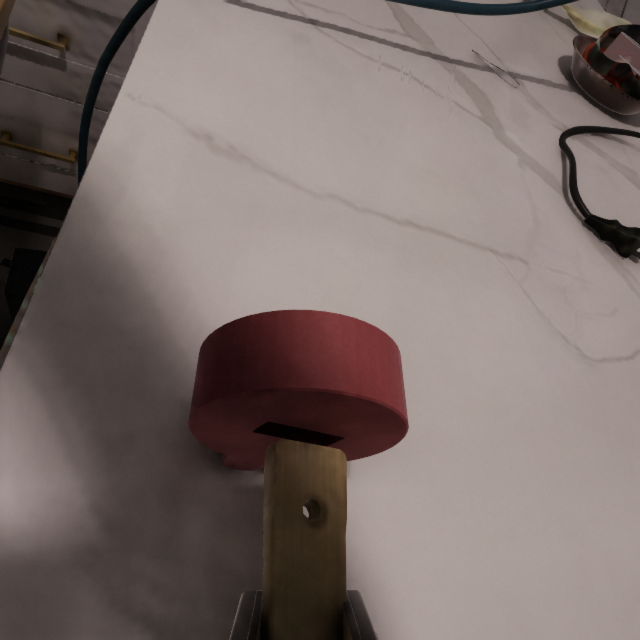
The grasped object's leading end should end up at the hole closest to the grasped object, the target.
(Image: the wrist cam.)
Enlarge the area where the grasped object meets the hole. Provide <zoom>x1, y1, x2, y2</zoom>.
<zoom>140, 390, 390, 640</zoom>
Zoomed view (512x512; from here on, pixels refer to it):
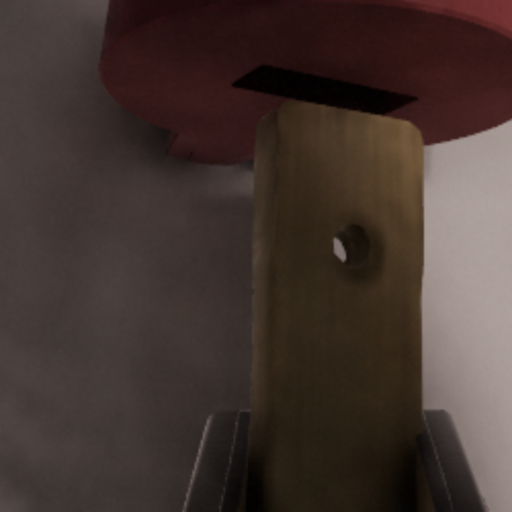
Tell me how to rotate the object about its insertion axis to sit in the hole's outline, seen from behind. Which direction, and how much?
Clockwise, 4 degrees
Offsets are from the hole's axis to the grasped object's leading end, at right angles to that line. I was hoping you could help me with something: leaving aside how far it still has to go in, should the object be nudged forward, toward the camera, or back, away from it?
back
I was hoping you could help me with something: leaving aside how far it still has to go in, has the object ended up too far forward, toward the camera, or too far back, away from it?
forward
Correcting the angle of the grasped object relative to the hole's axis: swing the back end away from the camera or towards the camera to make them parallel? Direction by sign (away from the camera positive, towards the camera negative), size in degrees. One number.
+1
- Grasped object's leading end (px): x=340, y=115
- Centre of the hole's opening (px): x=326, y=92
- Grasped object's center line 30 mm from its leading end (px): x=341, y=335
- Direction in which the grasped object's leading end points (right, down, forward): [-0.02, -0.83, 0.56]
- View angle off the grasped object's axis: 71°
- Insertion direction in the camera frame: [0.00, -0.84, 0.54]
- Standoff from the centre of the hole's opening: 4.6 mm
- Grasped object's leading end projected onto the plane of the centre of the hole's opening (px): x=340, y=86
